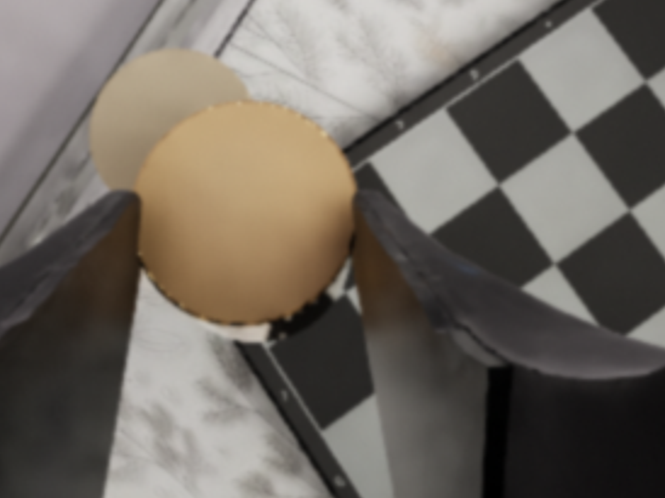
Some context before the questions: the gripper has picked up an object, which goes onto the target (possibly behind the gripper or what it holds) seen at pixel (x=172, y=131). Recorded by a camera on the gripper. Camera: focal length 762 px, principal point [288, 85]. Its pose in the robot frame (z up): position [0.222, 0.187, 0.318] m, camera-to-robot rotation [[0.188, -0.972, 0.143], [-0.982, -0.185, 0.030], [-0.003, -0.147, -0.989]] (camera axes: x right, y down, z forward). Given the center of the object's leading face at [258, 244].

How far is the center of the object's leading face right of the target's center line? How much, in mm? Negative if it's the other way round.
22.2
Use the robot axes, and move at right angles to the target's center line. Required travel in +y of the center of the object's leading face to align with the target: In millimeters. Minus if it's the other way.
26.9
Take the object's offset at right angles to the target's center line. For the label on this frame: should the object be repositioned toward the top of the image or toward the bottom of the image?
Top
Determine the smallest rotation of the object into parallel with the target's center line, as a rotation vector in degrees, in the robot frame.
[5, -14, 0]
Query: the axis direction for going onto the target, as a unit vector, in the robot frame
[0.00, 0.00, -1.00]
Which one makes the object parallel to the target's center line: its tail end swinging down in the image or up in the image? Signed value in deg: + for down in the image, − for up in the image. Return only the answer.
14
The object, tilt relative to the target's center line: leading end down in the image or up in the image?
Down
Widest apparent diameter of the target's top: 173 px
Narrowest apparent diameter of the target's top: 167 px
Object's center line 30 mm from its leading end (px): [246, 214]
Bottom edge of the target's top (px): [171, 218]
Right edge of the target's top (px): [258, 131]
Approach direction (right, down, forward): [0.00, 0.15, 0.99]
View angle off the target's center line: 10°
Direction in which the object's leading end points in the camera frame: [0.04, 0.39, 0.92]
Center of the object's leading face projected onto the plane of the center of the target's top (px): [260, 241]
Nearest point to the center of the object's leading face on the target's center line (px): [164, 126]
